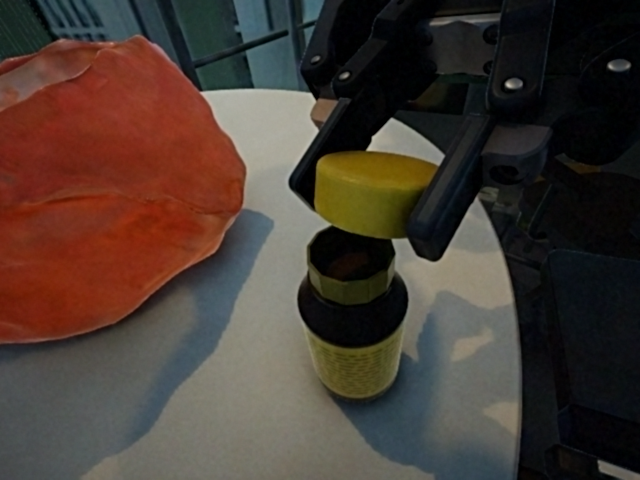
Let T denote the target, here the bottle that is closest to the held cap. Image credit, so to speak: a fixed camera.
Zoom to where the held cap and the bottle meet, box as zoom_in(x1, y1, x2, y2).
zoom_in(250, 50, 530, 330)
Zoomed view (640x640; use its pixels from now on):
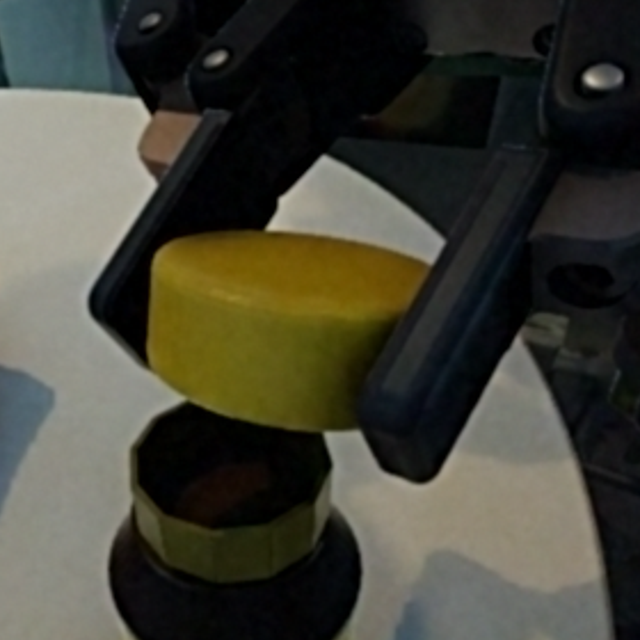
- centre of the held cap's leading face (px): (286, 370)
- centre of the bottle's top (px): (227, 455)
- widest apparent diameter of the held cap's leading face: 286 px
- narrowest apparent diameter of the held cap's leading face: 109 px
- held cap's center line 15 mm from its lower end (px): (301, 271)
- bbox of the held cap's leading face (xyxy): [147, 323, 431, 437]
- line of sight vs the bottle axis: 45°
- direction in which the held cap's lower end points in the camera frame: [-0.06, 0.88, 0.48]
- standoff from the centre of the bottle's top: 21.6 mm
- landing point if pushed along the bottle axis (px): (284, 469)
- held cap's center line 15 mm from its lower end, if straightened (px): (288, 282)
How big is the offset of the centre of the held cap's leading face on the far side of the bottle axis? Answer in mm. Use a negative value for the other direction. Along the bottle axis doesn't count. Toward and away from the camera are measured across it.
-3.5
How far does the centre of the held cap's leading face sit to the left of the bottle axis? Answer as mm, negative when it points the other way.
-9.7
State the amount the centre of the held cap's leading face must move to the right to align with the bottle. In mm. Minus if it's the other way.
-9.7
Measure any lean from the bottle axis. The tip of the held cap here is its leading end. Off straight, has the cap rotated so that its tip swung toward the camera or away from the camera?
Toward the camera
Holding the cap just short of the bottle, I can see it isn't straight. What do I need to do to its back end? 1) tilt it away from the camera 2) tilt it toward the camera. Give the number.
2
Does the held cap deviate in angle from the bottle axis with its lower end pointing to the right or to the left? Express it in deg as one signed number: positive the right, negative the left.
-8
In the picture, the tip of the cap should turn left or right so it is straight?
right
